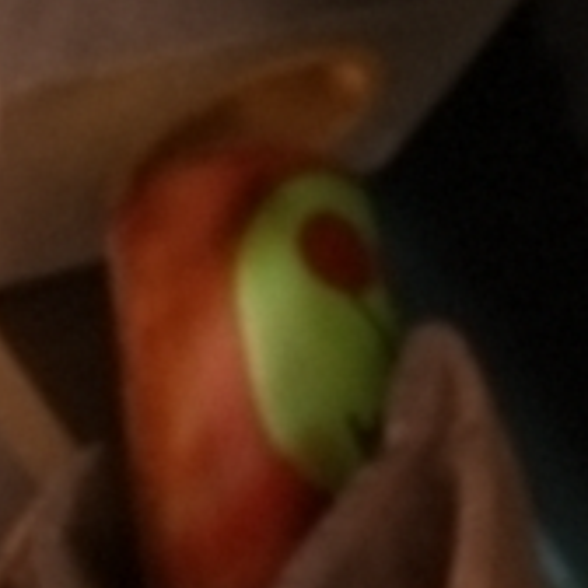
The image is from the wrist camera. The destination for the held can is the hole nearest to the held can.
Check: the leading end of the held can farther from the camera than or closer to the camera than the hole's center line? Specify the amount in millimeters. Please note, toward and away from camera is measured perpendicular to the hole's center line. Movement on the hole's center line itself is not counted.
Hard to tell from this view: somewhere between 2.0 mm closer and 10.0 mm farther. A closer look or another angle would help.

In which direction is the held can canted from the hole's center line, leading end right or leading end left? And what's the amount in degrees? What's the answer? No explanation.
Right, 13°

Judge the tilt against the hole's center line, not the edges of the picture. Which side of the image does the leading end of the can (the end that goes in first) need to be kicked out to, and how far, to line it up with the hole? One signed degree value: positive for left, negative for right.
13°

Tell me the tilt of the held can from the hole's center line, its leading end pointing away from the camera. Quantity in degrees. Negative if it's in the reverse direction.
14

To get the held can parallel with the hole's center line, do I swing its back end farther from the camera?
Yes

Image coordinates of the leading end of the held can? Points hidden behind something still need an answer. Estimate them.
(232, 193)

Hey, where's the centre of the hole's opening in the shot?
(250, 142)

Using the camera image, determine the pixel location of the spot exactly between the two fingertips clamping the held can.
(272, 408)

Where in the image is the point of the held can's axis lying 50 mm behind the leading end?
(266, 372)

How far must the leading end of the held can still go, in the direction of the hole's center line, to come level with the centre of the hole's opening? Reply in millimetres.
8.5 mm

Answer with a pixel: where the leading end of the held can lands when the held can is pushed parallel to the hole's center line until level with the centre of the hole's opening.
(218, 165)

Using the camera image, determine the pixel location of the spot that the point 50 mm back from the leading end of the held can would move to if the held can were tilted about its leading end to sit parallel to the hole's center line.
(319, 365)
